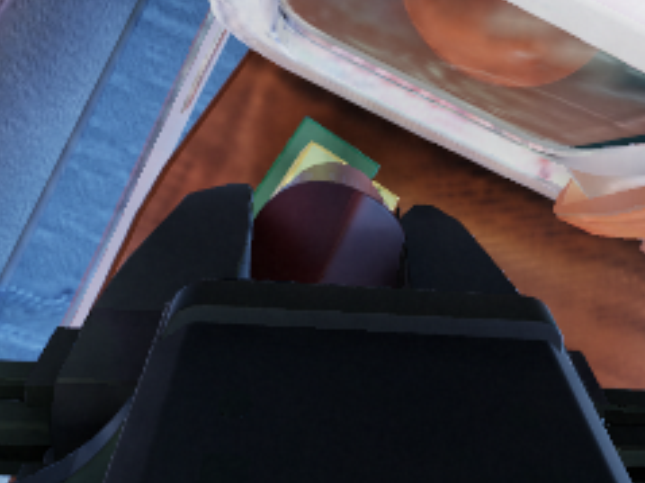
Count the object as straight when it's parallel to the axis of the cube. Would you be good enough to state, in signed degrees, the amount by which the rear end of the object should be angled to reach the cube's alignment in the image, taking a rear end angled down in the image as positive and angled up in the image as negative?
-5°
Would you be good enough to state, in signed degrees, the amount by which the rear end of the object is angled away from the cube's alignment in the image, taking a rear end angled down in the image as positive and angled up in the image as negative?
+5°
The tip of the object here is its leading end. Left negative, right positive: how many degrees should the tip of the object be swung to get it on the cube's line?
-8°
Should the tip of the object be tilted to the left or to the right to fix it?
The tip should be tilted to the left.
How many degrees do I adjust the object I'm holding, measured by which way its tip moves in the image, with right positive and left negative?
-8°
